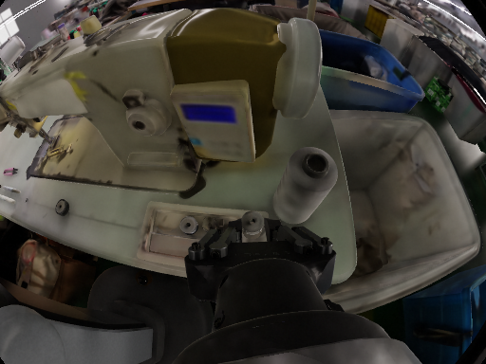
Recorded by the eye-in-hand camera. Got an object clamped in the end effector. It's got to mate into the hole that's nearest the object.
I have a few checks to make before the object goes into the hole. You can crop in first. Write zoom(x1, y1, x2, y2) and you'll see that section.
zoom(190, 180, 290, 280)
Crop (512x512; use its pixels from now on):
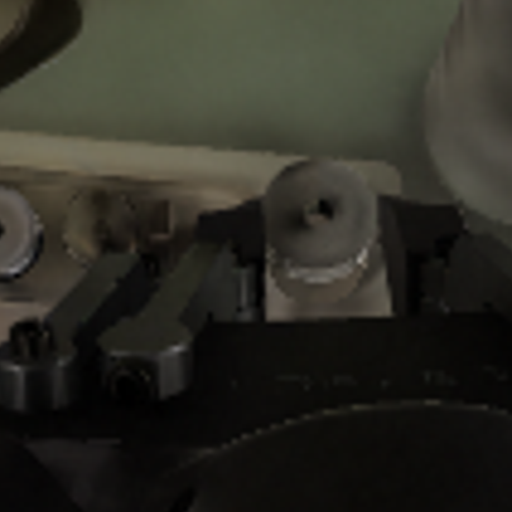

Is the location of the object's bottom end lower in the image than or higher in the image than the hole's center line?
lower

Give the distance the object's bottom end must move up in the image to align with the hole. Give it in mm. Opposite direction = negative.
5.9

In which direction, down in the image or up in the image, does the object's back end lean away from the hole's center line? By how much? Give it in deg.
Hard to tell from this view: somewhere between 16° up and 14° down. I'd look again from closer, or from another side.

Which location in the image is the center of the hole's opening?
(316, 254)

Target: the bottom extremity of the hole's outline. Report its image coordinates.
(316, 304)

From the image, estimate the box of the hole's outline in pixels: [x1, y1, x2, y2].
[265, 206, 366, 304]

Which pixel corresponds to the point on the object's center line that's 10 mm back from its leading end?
(318, 213)

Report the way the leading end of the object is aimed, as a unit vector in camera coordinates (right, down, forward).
[0.01, 0.49, 0.87]

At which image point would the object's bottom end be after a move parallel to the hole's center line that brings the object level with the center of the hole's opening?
(307, 276)
